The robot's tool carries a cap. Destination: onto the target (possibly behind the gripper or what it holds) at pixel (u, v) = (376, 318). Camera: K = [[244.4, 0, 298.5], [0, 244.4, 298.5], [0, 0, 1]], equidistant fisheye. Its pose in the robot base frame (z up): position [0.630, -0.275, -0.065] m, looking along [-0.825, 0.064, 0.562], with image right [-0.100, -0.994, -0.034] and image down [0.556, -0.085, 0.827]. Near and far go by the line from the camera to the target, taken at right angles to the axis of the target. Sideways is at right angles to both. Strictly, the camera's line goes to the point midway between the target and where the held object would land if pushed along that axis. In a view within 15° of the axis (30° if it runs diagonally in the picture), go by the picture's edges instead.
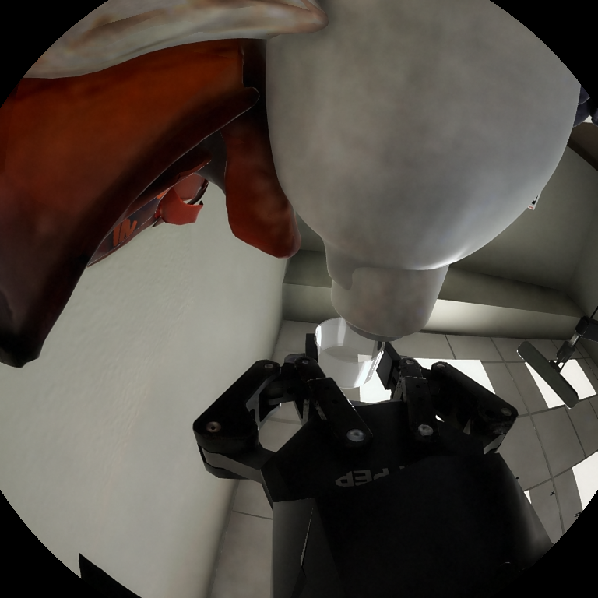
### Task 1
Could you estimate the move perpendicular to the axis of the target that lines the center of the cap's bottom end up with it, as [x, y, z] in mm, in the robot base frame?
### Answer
[1.8, -13.2, 0.0]

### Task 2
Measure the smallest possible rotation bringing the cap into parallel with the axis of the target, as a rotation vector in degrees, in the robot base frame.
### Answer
[0, -3, 0]

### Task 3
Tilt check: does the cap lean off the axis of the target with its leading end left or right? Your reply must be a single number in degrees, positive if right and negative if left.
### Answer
-1

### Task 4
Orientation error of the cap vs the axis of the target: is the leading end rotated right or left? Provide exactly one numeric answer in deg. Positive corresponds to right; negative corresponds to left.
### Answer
-1

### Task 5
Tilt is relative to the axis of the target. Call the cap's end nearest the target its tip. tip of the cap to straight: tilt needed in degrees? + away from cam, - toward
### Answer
-3°

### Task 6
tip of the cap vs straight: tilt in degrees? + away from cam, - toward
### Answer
+3°

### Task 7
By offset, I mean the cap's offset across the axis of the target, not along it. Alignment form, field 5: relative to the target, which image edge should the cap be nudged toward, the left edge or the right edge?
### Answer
Right edge

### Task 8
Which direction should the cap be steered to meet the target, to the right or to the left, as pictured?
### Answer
It should be steered to the right.

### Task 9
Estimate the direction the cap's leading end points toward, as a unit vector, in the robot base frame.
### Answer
[-0.06, 0.01, -1.00]
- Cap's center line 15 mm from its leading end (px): (346, 354)
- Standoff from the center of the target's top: 18.3 mm
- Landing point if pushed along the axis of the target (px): (355, 315)
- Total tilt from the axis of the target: 3°
